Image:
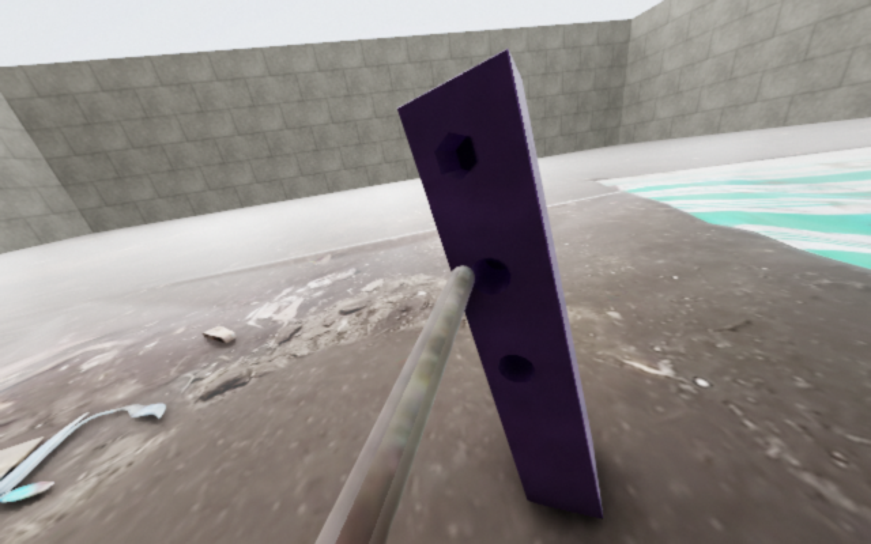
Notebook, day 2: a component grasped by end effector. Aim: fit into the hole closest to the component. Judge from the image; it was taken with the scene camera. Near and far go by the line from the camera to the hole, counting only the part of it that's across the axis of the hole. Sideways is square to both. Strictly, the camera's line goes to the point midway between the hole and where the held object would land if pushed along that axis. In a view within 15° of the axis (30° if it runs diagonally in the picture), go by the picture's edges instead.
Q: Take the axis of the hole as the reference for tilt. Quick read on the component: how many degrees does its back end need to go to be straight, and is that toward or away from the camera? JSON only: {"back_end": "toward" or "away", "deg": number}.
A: {"back_end": "toward", "deg": 3}
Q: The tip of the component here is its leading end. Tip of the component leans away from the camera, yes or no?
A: No
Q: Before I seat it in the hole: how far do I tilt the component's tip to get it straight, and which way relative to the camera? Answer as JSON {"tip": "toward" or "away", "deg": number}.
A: {"tip": "away", "deg": 3}
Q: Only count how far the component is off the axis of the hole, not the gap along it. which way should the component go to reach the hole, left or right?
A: right
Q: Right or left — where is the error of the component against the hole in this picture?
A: Left
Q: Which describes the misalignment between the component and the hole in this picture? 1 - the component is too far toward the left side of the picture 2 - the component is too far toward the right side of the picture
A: 1
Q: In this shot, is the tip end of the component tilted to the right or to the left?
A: It's tilted to the left.
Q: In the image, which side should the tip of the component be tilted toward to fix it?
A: Right
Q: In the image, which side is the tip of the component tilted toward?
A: Left
